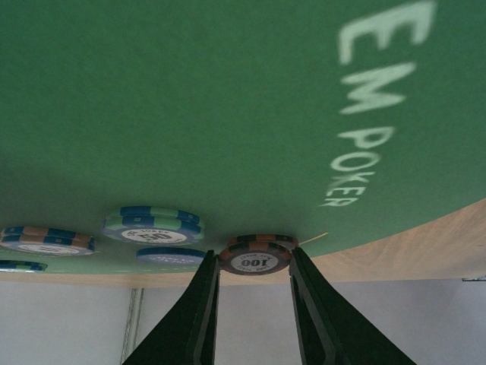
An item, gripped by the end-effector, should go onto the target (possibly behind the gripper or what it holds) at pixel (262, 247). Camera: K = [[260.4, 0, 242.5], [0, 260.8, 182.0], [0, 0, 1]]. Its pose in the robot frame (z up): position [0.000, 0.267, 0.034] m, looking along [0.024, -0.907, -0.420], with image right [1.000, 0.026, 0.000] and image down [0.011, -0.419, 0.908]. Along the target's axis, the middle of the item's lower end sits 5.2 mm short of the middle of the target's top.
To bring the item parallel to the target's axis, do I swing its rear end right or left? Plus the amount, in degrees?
2 deg left
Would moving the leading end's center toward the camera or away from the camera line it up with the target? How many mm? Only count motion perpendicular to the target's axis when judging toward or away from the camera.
Hard to tell from this view: probably between 5.0 mm toward and 8.0 mm away. I'd look again from closer, or from another side.
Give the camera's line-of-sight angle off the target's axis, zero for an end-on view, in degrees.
79
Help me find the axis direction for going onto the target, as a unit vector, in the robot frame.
[0.00, 0.00, -1.00]
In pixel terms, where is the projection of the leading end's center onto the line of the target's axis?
(262, 257)
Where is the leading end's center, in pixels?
(254, 257)
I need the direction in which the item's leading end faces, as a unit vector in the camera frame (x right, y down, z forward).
[-0.02, -0.77, 0.64]
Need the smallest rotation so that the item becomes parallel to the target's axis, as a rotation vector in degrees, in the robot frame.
[15, -1, 0]
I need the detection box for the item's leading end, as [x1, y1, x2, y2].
[217, 240, 290, 270]
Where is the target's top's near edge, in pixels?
(263, 239)
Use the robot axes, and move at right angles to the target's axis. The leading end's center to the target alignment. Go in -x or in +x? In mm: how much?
4.7 mm +x
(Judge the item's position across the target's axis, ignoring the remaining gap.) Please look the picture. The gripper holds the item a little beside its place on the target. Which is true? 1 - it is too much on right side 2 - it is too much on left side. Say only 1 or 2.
2
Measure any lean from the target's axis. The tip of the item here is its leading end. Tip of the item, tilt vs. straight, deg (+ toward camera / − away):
-15°
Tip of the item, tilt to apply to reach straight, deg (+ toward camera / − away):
15°
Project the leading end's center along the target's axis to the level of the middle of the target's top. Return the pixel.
(254, 247)
